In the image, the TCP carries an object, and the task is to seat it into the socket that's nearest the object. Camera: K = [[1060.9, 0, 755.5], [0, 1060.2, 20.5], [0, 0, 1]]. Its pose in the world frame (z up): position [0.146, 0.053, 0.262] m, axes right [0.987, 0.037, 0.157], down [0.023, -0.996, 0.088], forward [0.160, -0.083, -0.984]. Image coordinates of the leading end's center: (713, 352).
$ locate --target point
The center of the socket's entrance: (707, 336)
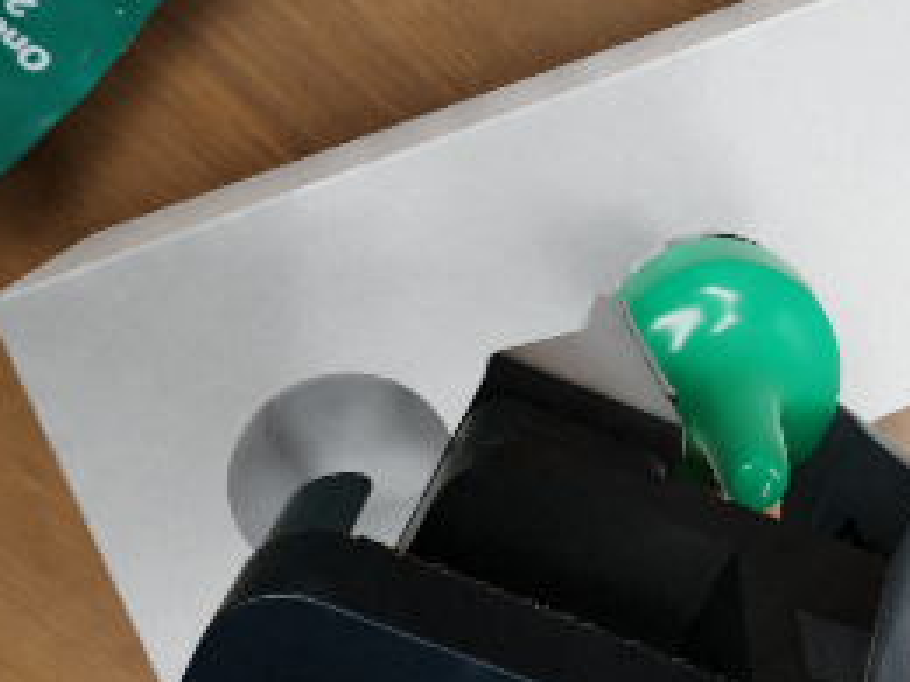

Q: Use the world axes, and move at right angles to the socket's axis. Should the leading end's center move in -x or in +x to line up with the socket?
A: +x

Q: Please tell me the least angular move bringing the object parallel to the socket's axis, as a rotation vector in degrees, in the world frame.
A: [1, 0, 0]

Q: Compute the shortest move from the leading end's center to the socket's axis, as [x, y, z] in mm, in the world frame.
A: [1.7, -5.9, 0.0]

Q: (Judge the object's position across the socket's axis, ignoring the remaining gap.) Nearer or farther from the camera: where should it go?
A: farther

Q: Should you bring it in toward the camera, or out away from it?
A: Out away from it

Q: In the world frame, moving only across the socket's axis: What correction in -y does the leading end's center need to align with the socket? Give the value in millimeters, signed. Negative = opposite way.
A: 5.9
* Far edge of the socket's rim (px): (735, 432)
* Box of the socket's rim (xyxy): [601, 233, 810, 437]
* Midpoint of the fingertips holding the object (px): (706, 394)
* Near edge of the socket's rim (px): (678, 237)
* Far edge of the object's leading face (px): (745, 458)
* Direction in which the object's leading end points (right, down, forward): [-0.16, -0.06, 0.98]
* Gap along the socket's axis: 22.6 mm
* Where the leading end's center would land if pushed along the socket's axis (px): (700, 307)
